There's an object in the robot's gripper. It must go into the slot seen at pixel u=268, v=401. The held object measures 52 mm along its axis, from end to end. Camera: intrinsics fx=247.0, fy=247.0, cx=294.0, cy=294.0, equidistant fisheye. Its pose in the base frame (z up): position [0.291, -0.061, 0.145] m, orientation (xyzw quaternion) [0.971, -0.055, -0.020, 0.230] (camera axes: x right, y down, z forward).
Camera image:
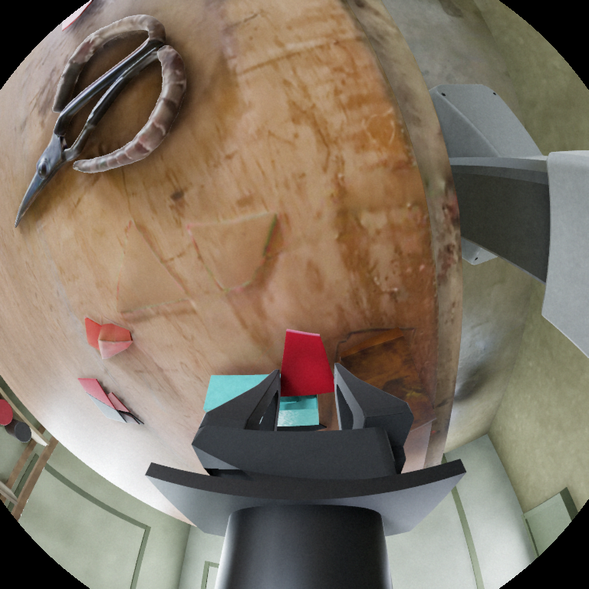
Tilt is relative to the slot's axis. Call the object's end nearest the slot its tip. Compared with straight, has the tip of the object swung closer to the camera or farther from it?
closer

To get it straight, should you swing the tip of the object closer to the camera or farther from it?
farther

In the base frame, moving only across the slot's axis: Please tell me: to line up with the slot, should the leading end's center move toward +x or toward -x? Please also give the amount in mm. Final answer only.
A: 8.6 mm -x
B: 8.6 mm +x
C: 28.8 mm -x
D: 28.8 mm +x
C

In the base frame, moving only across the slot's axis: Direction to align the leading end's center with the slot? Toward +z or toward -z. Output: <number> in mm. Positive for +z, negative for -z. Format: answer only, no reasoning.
0.9

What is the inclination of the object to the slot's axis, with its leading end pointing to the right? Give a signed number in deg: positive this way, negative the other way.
-5

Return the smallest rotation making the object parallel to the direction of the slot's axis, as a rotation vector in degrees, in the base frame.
[22, 0, 0]

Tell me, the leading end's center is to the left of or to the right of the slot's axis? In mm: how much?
28.1 mm right

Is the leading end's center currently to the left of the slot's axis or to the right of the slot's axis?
right

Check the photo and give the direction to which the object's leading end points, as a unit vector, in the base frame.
[0.00, -0.98, 0.18]

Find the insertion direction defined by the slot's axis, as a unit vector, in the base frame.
[0.00, -0.98, -0.20]

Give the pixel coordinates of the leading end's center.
[308, 394]

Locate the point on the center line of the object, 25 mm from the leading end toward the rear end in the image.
[304, 365]

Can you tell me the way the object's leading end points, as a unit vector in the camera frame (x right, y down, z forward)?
[0.11, 0.95, 0.28]

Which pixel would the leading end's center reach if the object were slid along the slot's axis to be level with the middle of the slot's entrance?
[308, 397]
